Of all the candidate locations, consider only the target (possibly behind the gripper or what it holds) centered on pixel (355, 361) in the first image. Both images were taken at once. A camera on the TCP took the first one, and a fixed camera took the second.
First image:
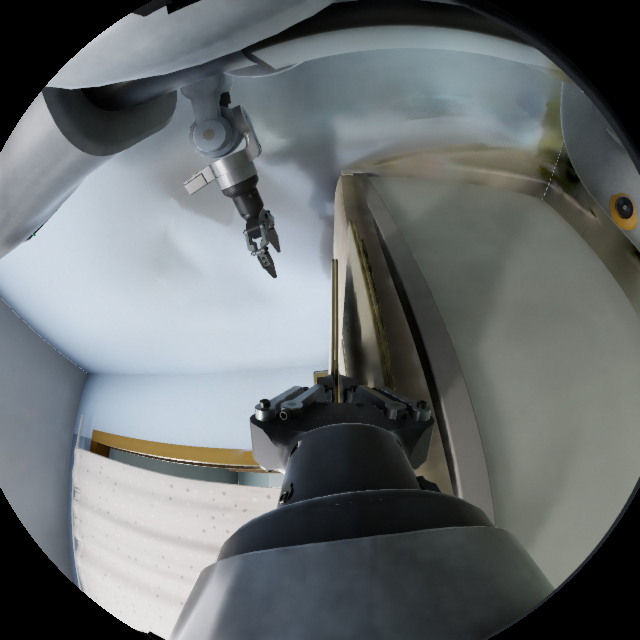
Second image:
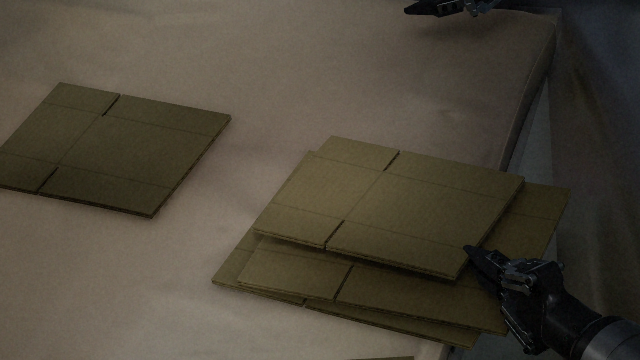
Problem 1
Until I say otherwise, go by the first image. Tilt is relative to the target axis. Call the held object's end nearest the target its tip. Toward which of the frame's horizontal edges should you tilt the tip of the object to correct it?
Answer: Toward the top edge
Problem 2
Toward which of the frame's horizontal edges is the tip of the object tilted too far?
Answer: Toward the bottom edge
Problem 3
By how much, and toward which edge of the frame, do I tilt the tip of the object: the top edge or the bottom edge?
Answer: 7° toward the top edge
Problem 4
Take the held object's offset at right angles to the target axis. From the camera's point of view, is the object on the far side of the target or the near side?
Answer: The far side
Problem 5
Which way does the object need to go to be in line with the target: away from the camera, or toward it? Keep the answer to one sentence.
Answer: It needs to go toward the camera.
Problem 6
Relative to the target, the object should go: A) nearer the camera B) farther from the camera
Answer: A
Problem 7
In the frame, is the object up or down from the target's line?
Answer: It's up from the line in the frame.
